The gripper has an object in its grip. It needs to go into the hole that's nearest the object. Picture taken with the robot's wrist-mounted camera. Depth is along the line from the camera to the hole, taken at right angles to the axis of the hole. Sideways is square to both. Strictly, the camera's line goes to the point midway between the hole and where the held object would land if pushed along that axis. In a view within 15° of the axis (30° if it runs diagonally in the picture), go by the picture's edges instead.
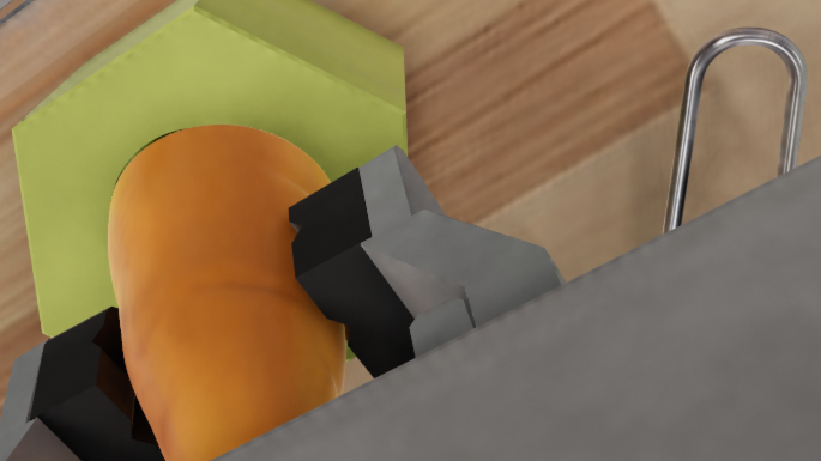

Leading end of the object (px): [224, 223]
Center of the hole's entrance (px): [213, 230]
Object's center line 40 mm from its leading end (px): [230, 428]
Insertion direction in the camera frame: [0.11, -0.34, 0.93]
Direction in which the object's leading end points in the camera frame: [-0.04, -0.54, 0.84]
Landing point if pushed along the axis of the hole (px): [237, 189]
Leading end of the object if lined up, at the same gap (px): [199, 266]
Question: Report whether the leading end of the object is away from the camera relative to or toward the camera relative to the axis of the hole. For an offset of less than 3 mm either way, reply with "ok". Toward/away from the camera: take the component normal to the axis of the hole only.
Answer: Toward
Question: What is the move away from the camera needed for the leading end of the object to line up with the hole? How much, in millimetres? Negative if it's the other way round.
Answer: +7.4
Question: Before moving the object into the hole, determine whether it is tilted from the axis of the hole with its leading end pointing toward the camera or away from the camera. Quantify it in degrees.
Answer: Toward, 9°
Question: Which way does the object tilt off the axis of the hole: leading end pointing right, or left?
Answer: Left
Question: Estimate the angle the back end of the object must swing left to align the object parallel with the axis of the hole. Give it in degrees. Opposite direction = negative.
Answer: +12
